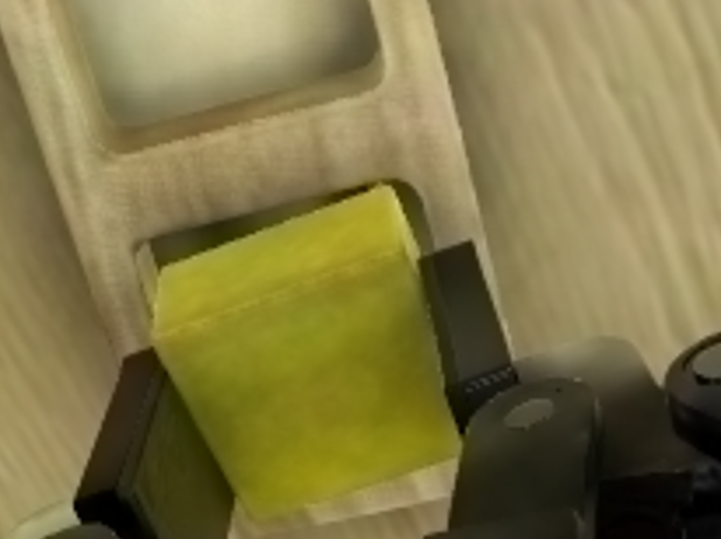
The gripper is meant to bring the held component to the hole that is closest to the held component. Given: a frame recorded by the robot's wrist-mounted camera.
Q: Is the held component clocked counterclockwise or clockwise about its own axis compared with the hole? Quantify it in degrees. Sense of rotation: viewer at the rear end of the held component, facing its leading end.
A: 8° counterclockwise

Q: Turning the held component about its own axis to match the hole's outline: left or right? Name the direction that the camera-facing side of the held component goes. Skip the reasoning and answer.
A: right

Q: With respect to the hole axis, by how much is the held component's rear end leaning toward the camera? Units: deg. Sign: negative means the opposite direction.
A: -6

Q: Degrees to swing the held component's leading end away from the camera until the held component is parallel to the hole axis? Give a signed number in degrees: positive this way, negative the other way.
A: 6

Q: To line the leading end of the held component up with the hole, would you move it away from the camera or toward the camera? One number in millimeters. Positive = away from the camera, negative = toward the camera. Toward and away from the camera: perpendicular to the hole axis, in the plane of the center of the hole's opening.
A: 6.8

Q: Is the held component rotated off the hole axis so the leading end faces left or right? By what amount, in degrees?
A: 1° left

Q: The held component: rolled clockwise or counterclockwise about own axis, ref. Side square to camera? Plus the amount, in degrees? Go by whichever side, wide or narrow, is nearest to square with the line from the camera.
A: 18° counterclockwise
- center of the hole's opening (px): [307, 334]
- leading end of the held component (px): [317, 320]
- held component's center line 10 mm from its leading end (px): [320, 364]
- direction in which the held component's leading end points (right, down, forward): [0.03, -0.44, 0.90]
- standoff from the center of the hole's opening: 9.6 mm
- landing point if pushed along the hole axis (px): [317, 289]
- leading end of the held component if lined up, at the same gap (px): [307, 367]
